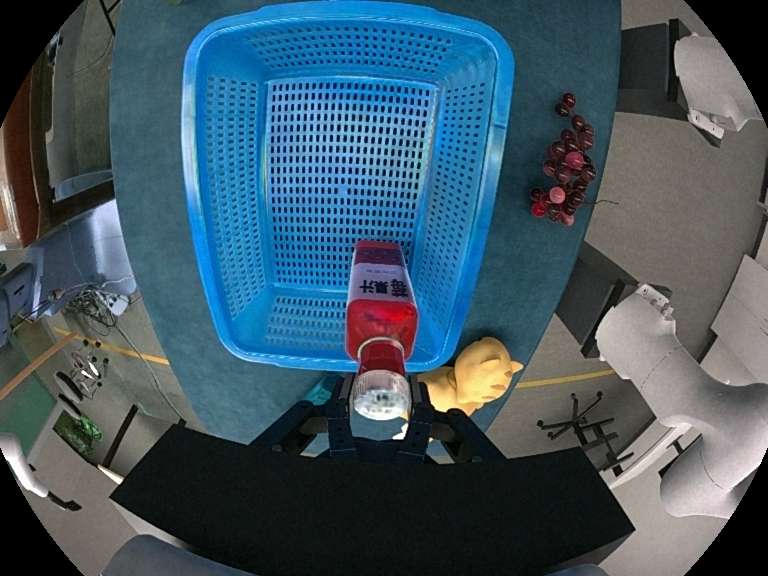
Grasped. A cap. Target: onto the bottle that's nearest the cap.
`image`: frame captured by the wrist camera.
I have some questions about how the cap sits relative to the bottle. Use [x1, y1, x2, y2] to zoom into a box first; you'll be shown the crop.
[340, 340, 440, 440]
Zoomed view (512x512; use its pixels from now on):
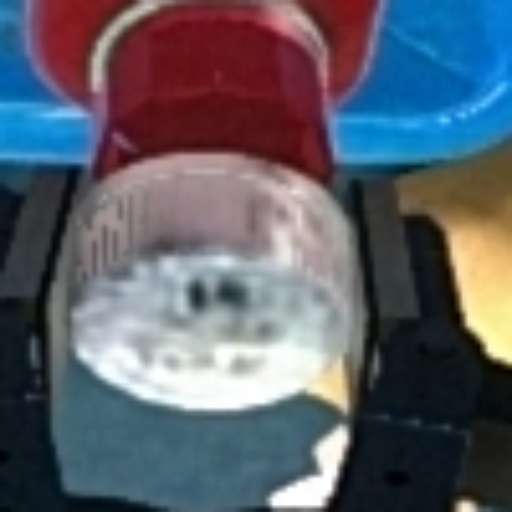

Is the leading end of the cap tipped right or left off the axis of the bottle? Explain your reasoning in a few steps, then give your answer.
Leading end at [211, 244]
10 mm back along its center line: [208, 299]
If it were straight, that would be at [213, 299]
The difference has a component of 4.8 px left
At about 7.24 px/mm, that's 4.8 / 7.24 = 0.7 mm
Its rear end leans asin(0.7 / 10) = 4° that way, so its leading end points right
Answer: Right

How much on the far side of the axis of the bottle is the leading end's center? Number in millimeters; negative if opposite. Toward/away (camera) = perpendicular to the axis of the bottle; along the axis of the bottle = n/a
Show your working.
Leading end at [211, 244], bottle at [214, 170]
Gap along the axis ≈ 3.2 mm
Pushed straight on, it lands at [210, 227]
Its miss has a component of 56.7 px farther from the camera
Scale that way ≈ 4.53 px/mm
Offset = 56.7 / 4.53 = 12.5 mm
Answer: 12.5

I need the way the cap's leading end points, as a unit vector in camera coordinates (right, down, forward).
[0.03, -0.53, 0.85]

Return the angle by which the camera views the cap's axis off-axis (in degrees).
52°

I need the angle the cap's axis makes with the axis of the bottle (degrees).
4°
